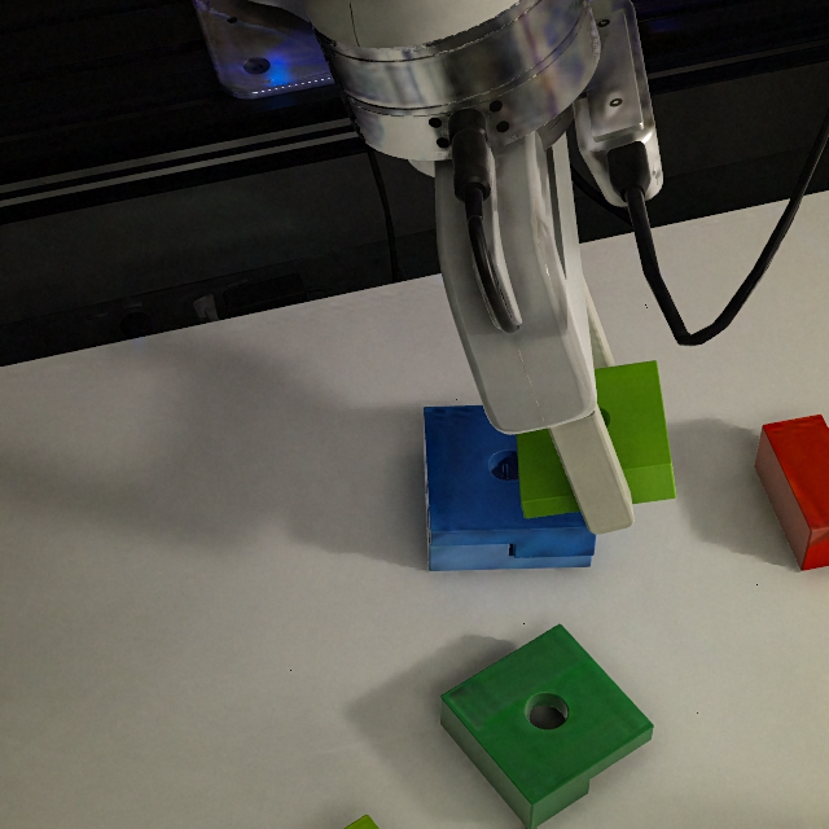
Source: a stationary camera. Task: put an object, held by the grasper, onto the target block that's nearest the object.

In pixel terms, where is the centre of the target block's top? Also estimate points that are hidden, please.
(508, 464)
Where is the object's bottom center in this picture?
(594, 455)
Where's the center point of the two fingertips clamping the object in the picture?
(603, 449)
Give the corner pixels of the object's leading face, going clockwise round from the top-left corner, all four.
(517, 415), (661, 394), (676, 498), (524, 519)
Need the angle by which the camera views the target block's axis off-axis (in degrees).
40°
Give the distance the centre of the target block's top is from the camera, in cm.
81.5 cm
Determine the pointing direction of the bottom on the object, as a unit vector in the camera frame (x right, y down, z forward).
[0.19, 0.71, 0.68]
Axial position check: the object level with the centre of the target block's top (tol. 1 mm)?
No
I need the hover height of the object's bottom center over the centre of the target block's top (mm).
33.9 mm
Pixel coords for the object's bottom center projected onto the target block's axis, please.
(510, 412)
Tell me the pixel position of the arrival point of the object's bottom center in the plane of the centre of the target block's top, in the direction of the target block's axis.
(589, 507)
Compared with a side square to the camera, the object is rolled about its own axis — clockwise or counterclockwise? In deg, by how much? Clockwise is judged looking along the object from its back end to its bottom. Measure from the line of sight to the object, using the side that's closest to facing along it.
Clockwise, 3°
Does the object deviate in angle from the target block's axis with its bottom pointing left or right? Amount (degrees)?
Right, 11°
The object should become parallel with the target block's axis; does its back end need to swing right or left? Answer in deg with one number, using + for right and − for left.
11
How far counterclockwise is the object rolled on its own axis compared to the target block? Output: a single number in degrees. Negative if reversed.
-1
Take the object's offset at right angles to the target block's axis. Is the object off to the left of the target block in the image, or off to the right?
It's off to the right.
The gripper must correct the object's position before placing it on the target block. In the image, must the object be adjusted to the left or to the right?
To the left
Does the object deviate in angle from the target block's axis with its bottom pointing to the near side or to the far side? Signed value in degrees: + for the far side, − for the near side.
-4
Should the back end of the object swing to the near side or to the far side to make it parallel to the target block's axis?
Near side
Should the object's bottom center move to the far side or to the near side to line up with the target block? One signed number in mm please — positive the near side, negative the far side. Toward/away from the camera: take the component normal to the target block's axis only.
-19.6
